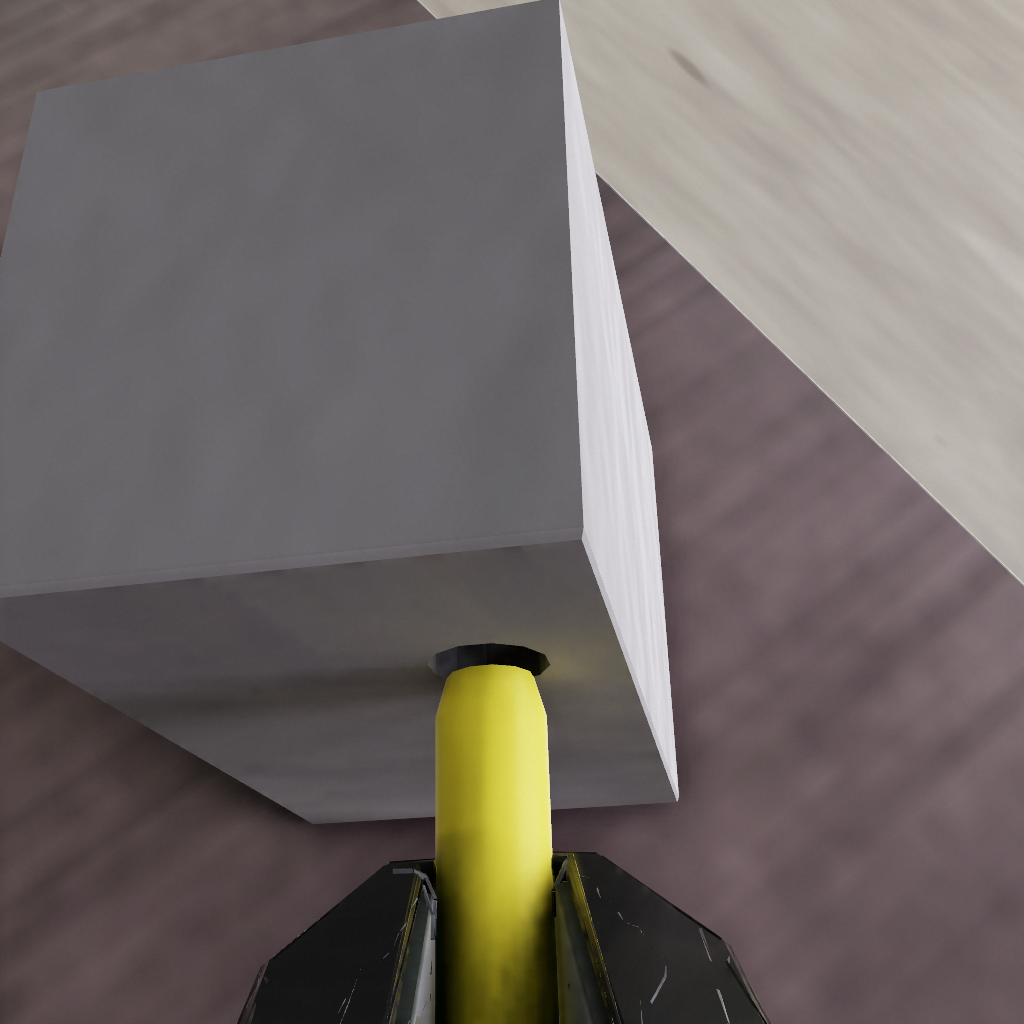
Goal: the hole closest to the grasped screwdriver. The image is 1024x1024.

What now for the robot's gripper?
Move the grasped screwdriver 1.7 mm toward the viewer. Then slide it straight in.
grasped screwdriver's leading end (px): (490, 678)
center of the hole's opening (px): (489, 664)
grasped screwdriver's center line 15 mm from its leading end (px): (494, 881)
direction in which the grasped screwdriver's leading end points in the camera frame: [-0.03, -0.90, 0.43]
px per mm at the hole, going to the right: 13.3
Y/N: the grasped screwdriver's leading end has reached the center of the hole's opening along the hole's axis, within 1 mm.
yes
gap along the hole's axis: 0.5 mm
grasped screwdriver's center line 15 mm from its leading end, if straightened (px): (491, 881)
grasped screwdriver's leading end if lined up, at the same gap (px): (489, 671)
